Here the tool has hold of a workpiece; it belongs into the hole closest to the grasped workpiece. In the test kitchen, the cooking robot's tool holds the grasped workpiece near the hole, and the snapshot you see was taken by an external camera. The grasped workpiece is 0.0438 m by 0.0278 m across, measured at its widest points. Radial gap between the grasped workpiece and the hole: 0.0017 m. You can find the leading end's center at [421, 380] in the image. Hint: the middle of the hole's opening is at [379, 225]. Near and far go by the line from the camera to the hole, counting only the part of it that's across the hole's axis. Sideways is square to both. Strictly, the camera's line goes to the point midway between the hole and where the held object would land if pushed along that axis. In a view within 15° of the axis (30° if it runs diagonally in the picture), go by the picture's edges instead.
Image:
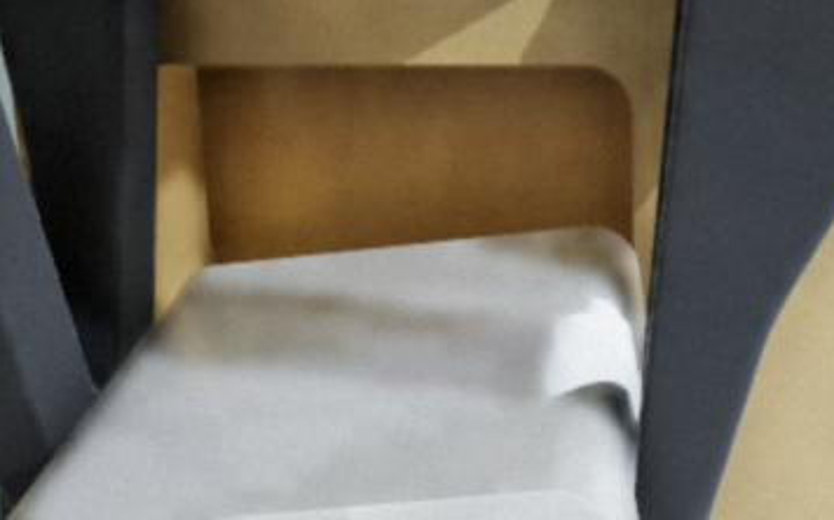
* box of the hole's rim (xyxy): [118, 64, 635, 382]
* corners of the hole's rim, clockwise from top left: [118, 64], [632, 64], [635, 382], [146, 374]
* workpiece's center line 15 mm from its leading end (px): [396, 455]
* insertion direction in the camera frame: [0.09, -0.27, 0.96]
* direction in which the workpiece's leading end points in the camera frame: [0.09, -0.25, 0.96]
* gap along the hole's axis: 1 mm
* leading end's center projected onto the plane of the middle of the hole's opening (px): [423, 373]
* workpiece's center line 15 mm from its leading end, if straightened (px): [395, 458]
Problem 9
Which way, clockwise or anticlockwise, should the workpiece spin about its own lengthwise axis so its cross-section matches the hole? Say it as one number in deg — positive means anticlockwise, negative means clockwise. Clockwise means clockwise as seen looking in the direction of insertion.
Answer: -7
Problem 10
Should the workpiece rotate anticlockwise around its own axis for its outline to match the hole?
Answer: no
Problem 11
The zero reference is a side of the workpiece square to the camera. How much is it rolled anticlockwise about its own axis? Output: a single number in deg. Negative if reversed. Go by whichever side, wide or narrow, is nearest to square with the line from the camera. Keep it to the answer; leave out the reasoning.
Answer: 26
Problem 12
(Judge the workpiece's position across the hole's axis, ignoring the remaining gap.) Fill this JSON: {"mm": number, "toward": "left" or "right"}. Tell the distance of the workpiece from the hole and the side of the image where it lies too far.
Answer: {"mm": 9, "toward": "right"}
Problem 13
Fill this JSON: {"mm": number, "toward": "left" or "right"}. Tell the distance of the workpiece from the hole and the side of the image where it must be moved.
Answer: {"mm": 9, "toward": "left"}
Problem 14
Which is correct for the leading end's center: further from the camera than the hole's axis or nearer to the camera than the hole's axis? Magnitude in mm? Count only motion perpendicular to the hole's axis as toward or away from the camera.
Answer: 13 mm further
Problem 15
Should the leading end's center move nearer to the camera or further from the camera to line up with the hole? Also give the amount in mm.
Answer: 13 mm nearer
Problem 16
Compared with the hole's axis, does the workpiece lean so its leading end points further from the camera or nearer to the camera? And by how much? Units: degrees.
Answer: 1° further
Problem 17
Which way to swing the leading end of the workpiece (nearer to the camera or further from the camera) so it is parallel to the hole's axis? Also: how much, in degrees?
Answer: 1° nearer
